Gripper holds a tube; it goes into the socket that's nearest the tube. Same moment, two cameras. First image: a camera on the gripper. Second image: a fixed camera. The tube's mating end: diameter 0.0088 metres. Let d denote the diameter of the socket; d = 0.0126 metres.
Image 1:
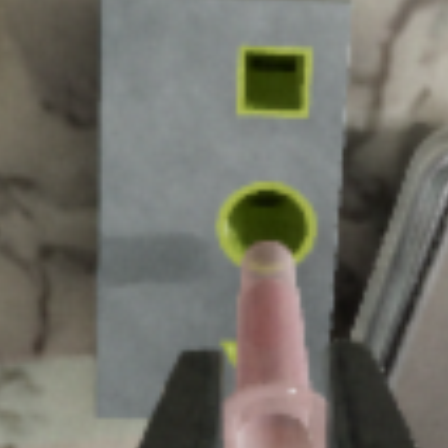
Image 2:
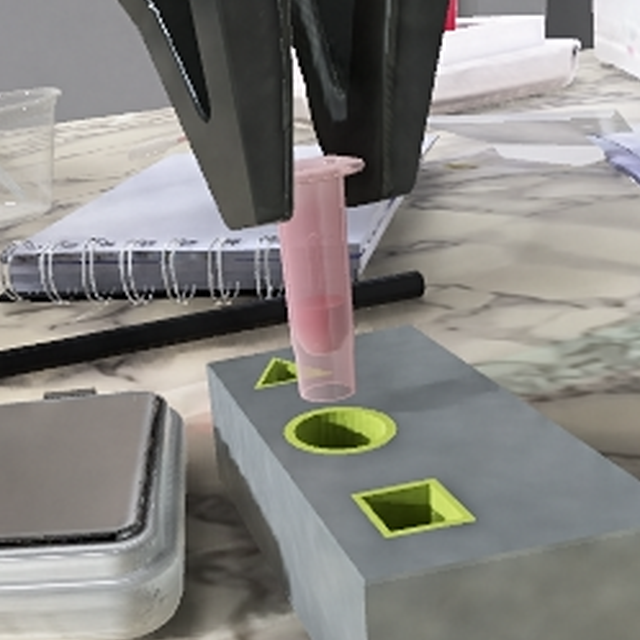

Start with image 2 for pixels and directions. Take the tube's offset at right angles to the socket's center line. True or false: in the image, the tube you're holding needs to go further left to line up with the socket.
False
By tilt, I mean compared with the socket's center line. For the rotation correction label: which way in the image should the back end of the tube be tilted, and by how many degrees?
Right, 1.7°
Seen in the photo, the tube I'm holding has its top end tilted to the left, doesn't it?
Yes
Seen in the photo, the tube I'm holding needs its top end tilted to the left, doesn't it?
No
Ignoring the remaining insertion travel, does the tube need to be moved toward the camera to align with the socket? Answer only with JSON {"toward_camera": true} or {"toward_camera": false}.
{"toward_camera": true}
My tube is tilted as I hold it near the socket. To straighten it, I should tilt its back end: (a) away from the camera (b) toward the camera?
b
